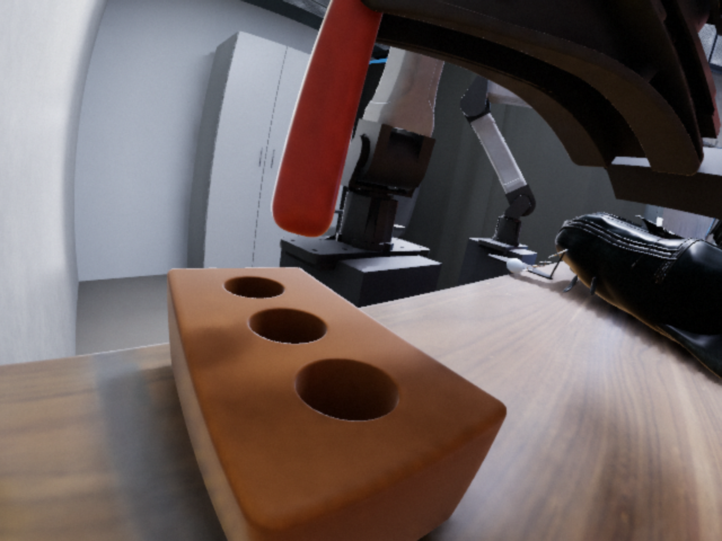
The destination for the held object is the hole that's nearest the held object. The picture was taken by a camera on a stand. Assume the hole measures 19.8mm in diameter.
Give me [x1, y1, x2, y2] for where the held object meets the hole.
[50, 0, 480, 430]
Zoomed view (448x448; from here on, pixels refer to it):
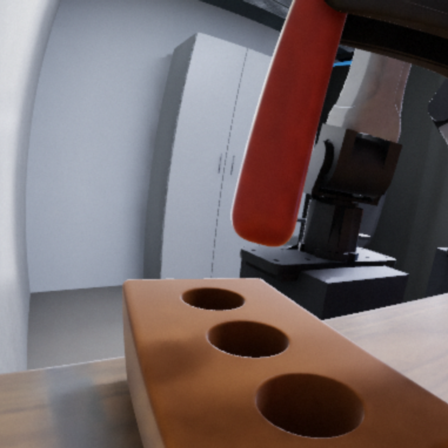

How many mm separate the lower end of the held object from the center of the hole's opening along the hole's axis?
23.1 mm

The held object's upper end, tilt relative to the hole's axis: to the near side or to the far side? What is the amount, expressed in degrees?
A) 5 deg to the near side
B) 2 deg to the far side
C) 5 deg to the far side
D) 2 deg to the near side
B

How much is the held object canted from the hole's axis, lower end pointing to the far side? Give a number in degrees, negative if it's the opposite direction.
-2

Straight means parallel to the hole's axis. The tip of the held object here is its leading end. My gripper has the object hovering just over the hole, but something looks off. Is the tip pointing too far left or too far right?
Too far left.

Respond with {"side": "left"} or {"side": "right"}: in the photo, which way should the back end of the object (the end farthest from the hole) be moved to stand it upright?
{"side": "left"}

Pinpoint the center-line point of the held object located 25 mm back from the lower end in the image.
(287, 134)

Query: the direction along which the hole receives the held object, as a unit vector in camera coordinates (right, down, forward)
[-0.17, 0.95, 0.26]

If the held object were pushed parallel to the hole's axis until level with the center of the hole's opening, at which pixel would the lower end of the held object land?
(248, 337)

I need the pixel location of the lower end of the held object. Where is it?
(259, 243)

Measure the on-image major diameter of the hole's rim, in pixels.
81

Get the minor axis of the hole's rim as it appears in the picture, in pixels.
36

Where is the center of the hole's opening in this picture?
(248, 337)
